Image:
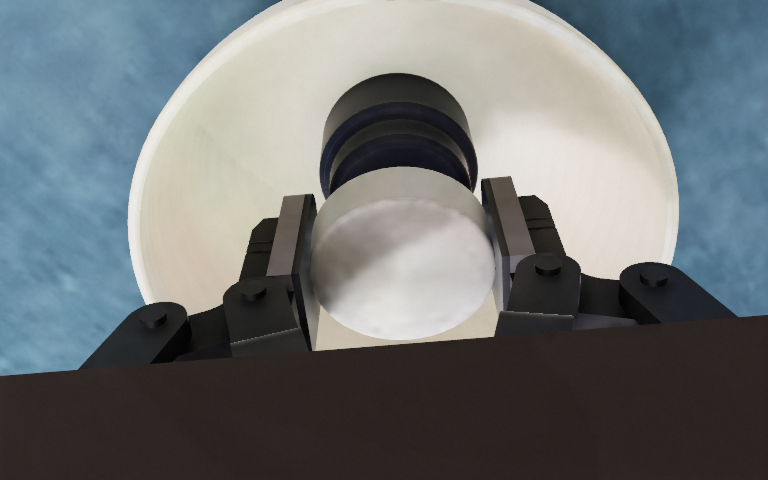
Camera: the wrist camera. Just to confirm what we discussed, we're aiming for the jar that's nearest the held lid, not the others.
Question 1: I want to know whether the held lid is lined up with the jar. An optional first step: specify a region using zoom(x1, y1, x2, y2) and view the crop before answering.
zoom(280, 80, 570, 370)
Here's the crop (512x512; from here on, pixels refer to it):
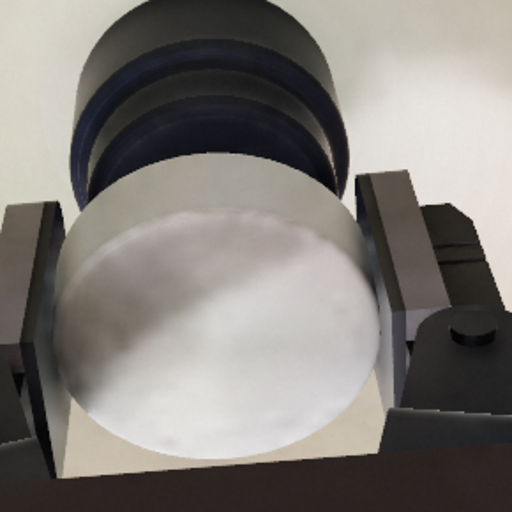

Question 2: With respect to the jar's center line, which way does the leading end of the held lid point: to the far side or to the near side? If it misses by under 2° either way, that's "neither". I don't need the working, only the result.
near side

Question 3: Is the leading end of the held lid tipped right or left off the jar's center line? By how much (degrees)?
1° right

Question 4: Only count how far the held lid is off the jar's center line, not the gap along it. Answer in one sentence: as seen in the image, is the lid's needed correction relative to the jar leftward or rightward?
Its needed correction is rightward.
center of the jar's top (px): [213, 216]
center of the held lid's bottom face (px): [213, 280]
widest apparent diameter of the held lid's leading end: 315 px
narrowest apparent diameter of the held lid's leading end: 244 px
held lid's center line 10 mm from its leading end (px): [216, 332]
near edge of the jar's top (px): [205, 103]
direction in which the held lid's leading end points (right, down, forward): [-0.02, -0.63, 0.78]
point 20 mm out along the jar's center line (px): [219, 300]
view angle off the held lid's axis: 39°

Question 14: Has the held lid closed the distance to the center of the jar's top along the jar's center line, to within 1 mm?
no
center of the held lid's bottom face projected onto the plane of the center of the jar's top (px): [208, 217]
